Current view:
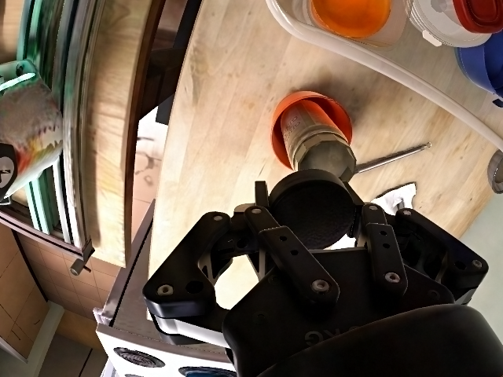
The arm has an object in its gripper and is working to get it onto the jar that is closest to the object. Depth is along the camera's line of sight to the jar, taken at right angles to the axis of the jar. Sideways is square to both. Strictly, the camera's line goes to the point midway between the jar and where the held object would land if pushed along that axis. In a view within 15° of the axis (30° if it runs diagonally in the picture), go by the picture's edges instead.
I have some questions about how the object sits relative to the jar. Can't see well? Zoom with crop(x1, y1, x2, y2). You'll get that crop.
crop(210, 110, 410, 310)
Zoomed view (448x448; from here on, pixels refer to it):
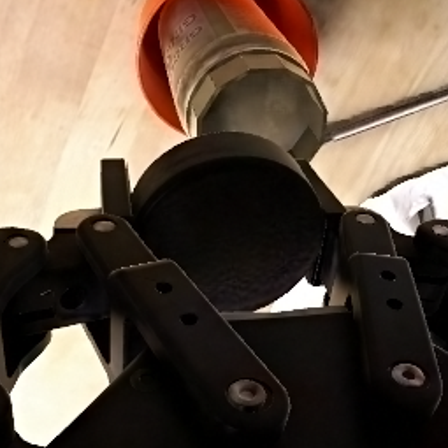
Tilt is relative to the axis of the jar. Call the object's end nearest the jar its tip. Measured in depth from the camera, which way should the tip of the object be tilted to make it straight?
Toward the camera
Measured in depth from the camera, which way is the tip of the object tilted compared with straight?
Away from the camera
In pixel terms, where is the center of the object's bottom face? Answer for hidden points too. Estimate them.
(218, 214)
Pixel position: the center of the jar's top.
(263, 131)
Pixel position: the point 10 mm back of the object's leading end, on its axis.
(226, 236)
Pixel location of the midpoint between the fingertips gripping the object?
(202, 185)
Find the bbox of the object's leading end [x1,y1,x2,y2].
[126, 128, 306, 286]
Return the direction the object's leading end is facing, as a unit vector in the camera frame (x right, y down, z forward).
[0.00, -0.48, 0.88]
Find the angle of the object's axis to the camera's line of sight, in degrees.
35
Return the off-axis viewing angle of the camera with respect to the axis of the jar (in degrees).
33
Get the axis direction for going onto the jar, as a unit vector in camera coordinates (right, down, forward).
[0.00, -0.54, 0.84]
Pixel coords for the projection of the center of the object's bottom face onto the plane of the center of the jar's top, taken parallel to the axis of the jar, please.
(199, 152)
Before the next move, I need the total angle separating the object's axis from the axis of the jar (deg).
4
